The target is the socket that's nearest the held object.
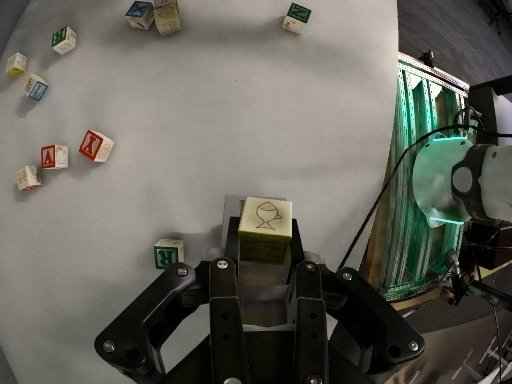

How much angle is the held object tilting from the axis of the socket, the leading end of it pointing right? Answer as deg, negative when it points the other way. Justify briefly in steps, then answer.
Leading end at [262, 245]
20 mm back along its center line: [265, 225]
If it were straight, that would be at [266, 223]
The difference has a component of 0.0 px left
At about 1.61 px/mm, that's 0.0 / 1.61 = 0.0 mm
Its rear end leans asin(0.0 / 20) = 0° that way
=> 0

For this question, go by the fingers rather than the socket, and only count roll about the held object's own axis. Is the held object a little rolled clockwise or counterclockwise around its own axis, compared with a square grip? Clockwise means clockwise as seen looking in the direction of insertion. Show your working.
Across its leading end, its midline runs from [241, 242] to [284, 248]
Square in the fingers, that would run from [240, 244] to [284, 246]
So it's rolled about 6° clockwise
=> Clockwise

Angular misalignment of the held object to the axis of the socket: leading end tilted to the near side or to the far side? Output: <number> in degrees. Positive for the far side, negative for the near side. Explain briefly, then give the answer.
If it were straight, the held object would be seen about 46° from end-on
It's seen about 39° from end-on
Its rear end leans 46 - 39 = 7° to the near side, so its leading end points to the far side
=> 7

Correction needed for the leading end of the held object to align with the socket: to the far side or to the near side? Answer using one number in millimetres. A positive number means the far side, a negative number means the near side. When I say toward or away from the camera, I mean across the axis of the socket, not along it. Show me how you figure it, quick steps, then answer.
Leading end at [262, 245], socket at [261, 249]
Gap along the axis ≈ 11.8 mm
Pushed straight in, it lands at [260, 257]
Its miss has a component of 8.6 px to the near side
Scale that way ≈ 0.97 px/mm
Offset = 8.6 / 0.97 = 8.9 mm
=> 8.9

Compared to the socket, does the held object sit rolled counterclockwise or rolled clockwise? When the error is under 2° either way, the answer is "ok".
Clockwise

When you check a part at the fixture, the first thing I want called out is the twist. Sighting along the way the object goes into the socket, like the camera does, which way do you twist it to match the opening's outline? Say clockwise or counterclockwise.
counterclockwise
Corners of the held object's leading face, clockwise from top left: [244, 226], [285, 232], [283, 267], [237, 261]
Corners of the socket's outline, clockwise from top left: [239, 233], [279, 235], [285, 265], [240, 265]
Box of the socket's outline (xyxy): [239, 233, 285, 265]
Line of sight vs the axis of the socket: 46°
